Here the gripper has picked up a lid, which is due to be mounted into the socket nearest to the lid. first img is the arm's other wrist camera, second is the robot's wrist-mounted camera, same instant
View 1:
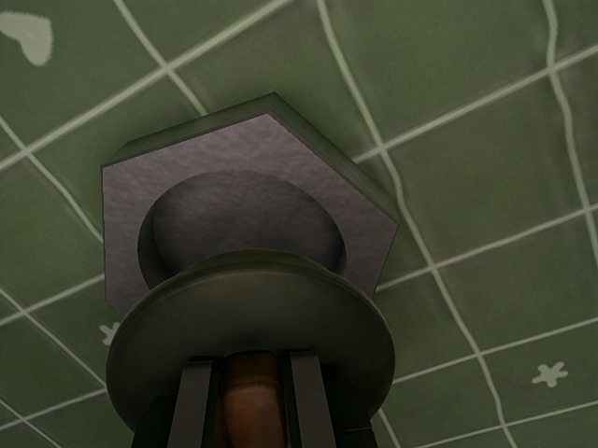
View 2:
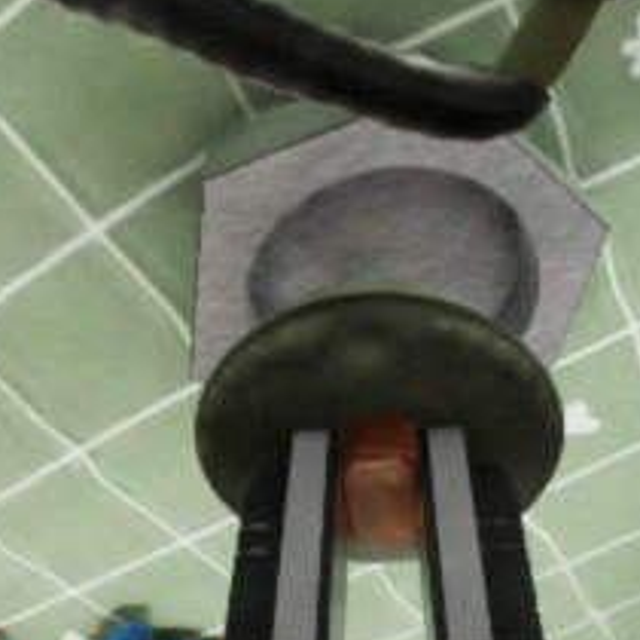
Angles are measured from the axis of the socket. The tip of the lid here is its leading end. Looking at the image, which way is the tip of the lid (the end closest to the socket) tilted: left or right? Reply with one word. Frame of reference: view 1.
left
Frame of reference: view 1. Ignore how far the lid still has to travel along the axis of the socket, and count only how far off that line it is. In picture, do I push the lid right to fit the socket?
No
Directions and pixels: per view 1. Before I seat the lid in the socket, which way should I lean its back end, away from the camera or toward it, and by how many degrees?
Away from the camera, by 2 degrees.
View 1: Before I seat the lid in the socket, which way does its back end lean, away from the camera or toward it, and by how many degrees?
Toward the camera, by 2 degrees.
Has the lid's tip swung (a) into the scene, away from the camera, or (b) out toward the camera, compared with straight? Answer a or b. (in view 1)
a
